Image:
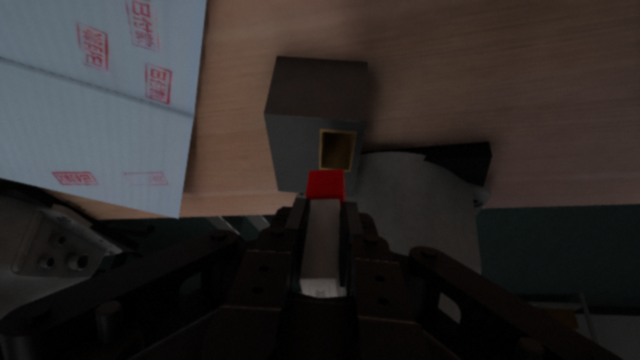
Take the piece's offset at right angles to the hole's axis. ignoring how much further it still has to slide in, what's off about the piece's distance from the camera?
it's too close
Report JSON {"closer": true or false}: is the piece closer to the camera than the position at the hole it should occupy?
{"closer": true}
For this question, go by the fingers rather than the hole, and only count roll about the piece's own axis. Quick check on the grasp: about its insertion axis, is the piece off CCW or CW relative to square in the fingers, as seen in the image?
CCW
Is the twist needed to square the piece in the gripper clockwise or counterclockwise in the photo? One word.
clockwise
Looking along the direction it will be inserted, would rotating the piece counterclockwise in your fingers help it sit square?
No
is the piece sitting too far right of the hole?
no
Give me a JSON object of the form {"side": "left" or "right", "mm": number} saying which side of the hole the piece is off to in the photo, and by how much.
{"side": "left", "mm": 2.2}
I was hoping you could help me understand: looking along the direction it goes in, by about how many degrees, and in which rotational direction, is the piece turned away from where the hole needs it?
8° counterclockwise
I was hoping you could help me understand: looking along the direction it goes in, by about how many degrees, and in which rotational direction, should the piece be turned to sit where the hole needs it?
8° clockwise
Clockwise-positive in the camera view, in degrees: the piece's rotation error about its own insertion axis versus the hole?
-8°
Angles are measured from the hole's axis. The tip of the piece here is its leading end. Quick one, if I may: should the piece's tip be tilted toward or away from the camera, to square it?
Toward
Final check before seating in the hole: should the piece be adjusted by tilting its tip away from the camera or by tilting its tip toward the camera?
It should be adjusted by tilting its tip 19° toward the camera.
